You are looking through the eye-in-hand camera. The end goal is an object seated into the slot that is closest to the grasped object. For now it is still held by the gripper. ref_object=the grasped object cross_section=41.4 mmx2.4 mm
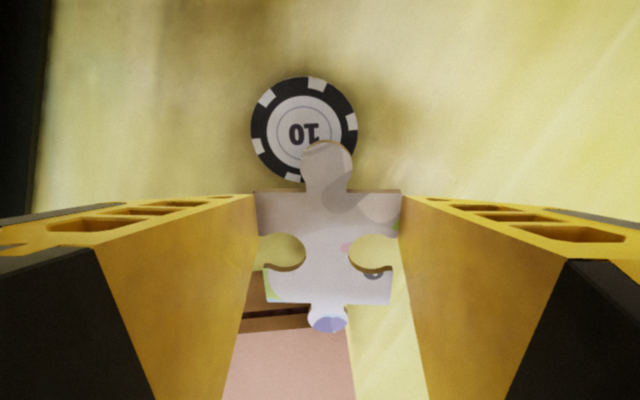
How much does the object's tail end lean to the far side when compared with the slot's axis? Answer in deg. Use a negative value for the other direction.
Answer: -2
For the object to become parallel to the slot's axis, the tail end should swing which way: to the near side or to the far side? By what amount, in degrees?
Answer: 2 degrees to the far side
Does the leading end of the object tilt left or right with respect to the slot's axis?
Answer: left
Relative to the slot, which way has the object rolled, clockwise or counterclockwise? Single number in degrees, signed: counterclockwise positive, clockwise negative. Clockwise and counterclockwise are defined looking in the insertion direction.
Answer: -2
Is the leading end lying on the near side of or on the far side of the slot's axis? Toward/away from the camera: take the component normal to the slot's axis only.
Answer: near side
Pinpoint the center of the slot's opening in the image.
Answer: [269, 313]
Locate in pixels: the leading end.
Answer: [327, 330]
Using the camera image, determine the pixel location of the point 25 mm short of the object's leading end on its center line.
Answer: [327, 276]
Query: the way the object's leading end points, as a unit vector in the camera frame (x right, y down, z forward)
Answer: [0.02, 0.88, 0.47]
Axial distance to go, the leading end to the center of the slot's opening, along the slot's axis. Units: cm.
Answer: 0.18 cm
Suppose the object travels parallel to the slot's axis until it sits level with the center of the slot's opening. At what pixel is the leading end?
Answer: [328, 333]
